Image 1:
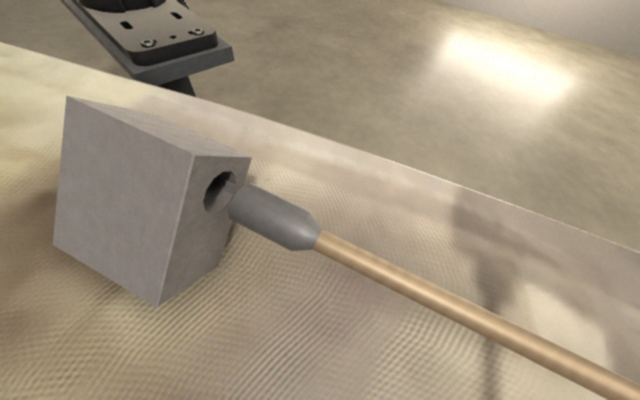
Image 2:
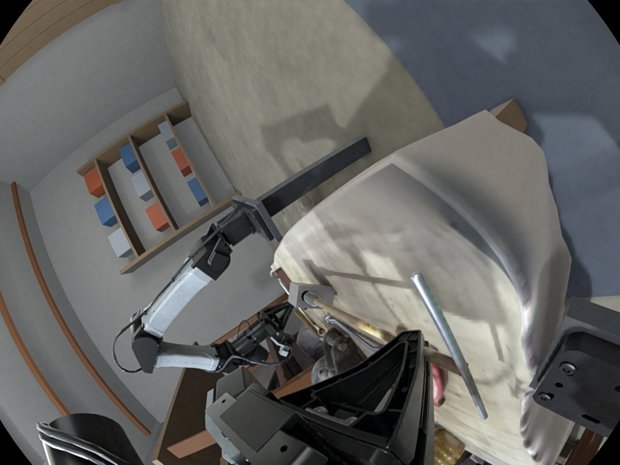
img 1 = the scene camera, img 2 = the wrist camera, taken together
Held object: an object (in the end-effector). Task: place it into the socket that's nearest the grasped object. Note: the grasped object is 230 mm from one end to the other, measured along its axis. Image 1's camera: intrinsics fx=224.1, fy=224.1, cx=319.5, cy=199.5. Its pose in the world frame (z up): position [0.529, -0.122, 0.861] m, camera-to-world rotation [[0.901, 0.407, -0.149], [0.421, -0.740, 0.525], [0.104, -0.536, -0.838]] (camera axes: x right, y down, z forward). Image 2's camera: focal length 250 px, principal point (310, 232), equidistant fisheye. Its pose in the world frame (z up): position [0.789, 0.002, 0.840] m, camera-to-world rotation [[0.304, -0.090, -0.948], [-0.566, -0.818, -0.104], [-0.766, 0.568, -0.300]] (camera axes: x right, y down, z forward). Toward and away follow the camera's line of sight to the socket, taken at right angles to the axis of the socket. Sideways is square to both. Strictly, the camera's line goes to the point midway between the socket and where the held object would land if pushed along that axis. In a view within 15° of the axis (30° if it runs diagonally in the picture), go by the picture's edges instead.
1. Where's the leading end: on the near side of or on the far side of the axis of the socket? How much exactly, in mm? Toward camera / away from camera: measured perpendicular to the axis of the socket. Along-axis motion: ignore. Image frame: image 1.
0.1 mm to the far side
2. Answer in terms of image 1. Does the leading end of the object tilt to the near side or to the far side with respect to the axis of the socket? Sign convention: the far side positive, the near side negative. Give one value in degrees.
0
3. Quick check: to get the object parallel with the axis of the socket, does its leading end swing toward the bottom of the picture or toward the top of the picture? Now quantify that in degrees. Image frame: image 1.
1° down
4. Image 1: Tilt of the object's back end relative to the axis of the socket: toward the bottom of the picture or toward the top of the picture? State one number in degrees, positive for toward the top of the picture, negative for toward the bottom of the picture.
-1
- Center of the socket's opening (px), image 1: (221, 192)
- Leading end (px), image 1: (242, 202)
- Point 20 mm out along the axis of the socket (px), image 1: (272, 217)
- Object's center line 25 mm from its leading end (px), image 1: (309, 235)
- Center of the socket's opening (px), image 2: (307, 296)
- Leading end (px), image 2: (309, 297)
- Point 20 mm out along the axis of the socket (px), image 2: (312, 298)
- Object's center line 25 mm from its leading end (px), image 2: (315, 300)
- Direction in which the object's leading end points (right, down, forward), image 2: [-0.31, 0.08, 0.95]
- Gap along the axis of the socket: 8.4 mm
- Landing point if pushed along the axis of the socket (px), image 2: (307, 296)
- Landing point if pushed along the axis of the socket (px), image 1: (221, 192)
